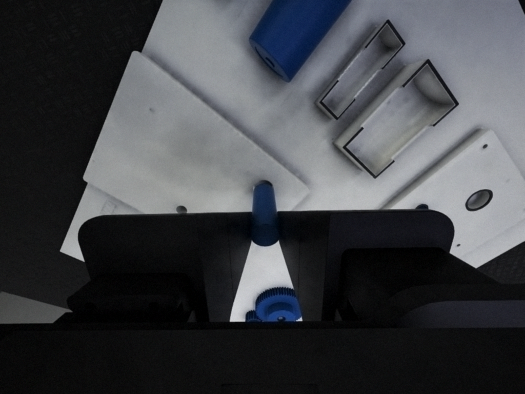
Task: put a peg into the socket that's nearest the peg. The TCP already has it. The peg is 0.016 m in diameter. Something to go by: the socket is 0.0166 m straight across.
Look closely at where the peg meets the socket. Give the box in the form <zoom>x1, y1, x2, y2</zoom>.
<zoom>190, 150, 290, 250</zoom>
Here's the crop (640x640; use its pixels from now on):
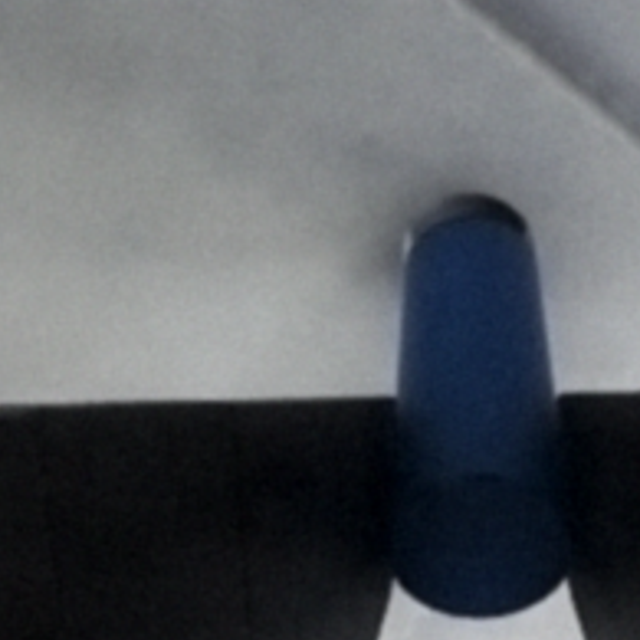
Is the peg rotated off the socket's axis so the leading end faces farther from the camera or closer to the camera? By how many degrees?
Closer, 4 deg
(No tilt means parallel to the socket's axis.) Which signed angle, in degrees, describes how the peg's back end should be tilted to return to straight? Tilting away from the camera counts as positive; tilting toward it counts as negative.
-4°
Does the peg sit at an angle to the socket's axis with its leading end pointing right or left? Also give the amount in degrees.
Right, 1 deg
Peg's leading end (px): (471, 273)
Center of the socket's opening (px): (469, 255)
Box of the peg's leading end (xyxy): [404, 213, 537, 330]
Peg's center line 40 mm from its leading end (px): (478, 487)
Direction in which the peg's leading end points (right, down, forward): [-0.01, -0.50, 0.87]
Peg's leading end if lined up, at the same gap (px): (470, 291)
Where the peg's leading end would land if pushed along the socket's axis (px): (469, 239)
